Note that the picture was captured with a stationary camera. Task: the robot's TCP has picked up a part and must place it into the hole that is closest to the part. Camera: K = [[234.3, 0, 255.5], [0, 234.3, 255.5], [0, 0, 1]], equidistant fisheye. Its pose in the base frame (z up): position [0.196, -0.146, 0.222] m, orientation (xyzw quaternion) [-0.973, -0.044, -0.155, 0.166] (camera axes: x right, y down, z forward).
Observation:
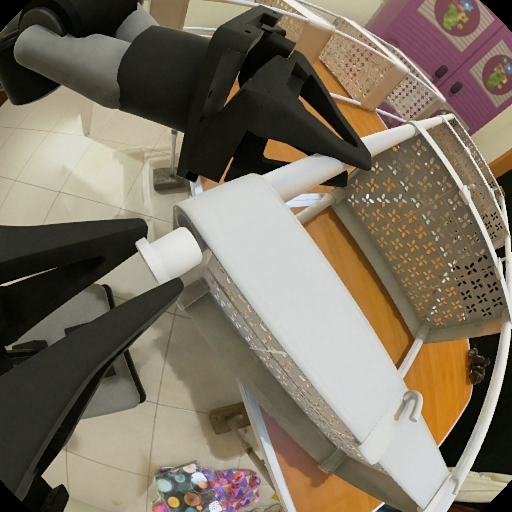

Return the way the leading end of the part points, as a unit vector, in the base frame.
[0.77, 0.64, 0.01]
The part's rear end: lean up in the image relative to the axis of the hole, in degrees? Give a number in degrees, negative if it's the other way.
0
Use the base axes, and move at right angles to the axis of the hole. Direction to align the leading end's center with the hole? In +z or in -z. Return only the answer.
-z
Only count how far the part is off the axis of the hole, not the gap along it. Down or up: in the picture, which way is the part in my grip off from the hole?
down
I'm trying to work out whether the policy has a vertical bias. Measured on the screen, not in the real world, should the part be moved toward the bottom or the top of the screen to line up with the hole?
Top
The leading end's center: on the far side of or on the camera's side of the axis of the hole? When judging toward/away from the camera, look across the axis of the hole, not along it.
Camera's side
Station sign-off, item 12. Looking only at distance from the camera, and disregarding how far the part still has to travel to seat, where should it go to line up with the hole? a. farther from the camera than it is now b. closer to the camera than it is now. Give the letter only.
a
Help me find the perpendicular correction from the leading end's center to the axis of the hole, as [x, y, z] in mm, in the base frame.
[-4.2, 5.0, -6.0]
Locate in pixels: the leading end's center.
(192, 243)
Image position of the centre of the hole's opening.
(187, 231)
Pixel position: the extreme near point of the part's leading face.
(197, 241)
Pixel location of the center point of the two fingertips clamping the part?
(161, 258)
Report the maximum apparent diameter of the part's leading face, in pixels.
40
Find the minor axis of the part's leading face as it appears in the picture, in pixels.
9
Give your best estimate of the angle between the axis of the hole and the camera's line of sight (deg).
75
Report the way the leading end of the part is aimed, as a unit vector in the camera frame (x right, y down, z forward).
[0.75, -0.50, 0.42]
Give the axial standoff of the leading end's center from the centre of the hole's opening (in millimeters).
3
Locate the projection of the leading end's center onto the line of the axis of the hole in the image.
(181, 234)
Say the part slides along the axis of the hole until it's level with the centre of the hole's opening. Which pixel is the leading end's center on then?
(199, 239)
